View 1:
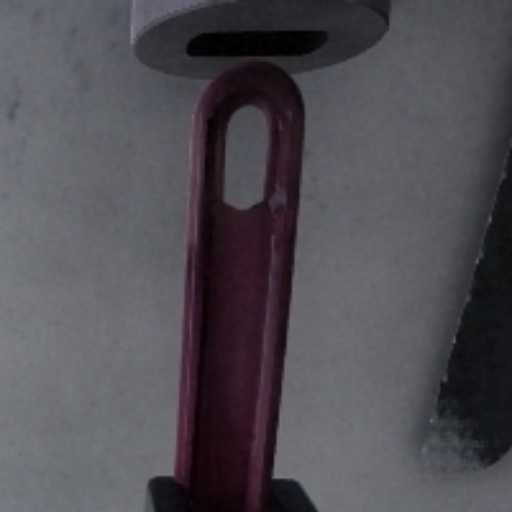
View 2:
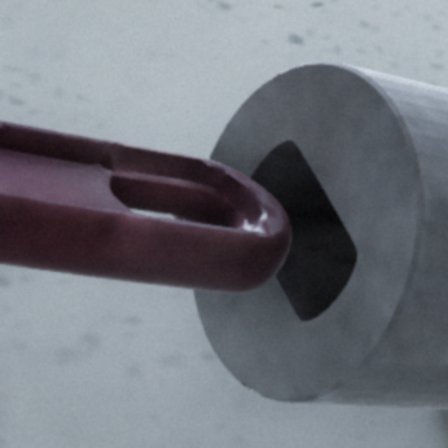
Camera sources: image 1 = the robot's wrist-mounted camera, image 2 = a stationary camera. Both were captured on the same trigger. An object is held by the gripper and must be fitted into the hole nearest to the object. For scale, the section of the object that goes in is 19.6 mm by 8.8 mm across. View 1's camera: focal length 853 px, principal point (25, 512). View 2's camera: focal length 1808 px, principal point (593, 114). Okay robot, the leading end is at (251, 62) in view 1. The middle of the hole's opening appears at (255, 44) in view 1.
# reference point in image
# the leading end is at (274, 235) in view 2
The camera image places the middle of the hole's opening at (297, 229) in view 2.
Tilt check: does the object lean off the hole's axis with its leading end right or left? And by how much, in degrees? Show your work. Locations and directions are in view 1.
Leading end at (251, 62)
50 mm back along its center line: (234, 352)
If it were straight, that would be at (238, 352)
The difference has a component of 4.4 px left
At about 5.51 px/mm, that's 4.4 / 5.51 = 0.8 mm
Its rear end leans asin(0.8 / 50) = 1° that way, so its leading end points right
Answer: 1° right
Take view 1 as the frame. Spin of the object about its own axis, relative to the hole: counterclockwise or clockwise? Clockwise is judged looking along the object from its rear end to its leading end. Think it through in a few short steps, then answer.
Across its leading end, its midline runs from (222, 63) to (281, 60)
Matched to the hole, that would run from (223, 62) to (280, 62)
So it's rolled about 8° counterclockwise
Answer: counterclockwise
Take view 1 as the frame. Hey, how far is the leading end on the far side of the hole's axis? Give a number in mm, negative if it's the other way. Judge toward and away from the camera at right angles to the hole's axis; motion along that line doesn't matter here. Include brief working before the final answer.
View 1: leading end at (251, 62), hole at (255, 44)
View 2: leading end at (274, 235), hole at (297, 229)
Let g be the gap along the axis, d the offset away from view 1's camera, and s the offset to the right in view 1
s ≈ -0.5 mm
In view 1 it looks 2.7 mm out along the axis: 0.96 g + 0.29 d = 2.7
In view 2 it looks 1.2 mm across the axis (down is positive): 0.88 d + 0.48 s = 1.2
Solving: g = 2.3 mm, d = 1.6 mm
Answer: 1.6
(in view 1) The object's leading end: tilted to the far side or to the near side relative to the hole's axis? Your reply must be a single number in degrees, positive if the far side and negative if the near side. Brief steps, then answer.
If it were straight, the object would be seen about 74° from end-on
It's seen about 73° from end-on
Its rear end leans 74 - 73 = 1° to the near side, so its leading end points to the far side
Answer: 1
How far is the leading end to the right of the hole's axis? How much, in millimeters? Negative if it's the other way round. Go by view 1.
-0.5
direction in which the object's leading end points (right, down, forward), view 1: [0.02, -0.98, -0.19]
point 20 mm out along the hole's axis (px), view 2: (166, 210)
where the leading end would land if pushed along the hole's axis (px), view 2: (289, 237)
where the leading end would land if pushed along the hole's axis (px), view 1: (252, 47)
